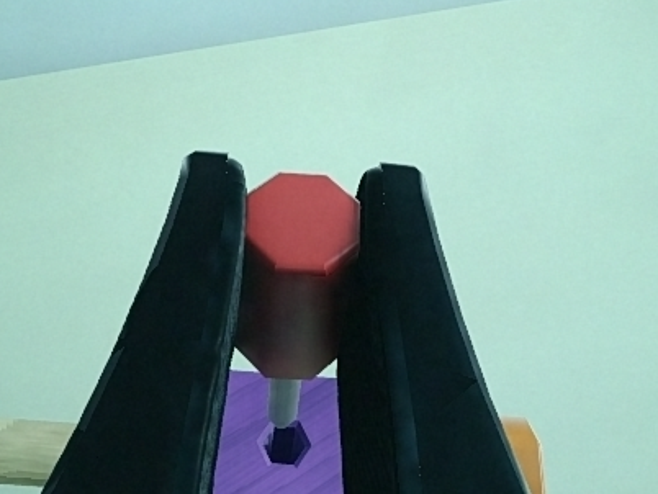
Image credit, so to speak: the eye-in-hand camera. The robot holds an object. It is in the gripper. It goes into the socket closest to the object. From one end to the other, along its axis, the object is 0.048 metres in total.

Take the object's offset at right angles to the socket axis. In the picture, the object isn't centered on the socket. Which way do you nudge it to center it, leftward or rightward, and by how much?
Rightward, 0.9 mm
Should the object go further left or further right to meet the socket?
right
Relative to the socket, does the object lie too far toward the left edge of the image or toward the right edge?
It lies too far toward the left edge.
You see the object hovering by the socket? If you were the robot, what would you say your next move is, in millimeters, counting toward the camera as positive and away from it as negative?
-1.8 mm
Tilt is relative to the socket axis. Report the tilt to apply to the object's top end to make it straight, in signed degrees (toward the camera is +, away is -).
+4°
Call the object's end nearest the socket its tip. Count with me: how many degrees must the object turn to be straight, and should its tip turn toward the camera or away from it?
4 degrees, away from the camera.
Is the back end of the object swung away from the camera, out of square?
Yes
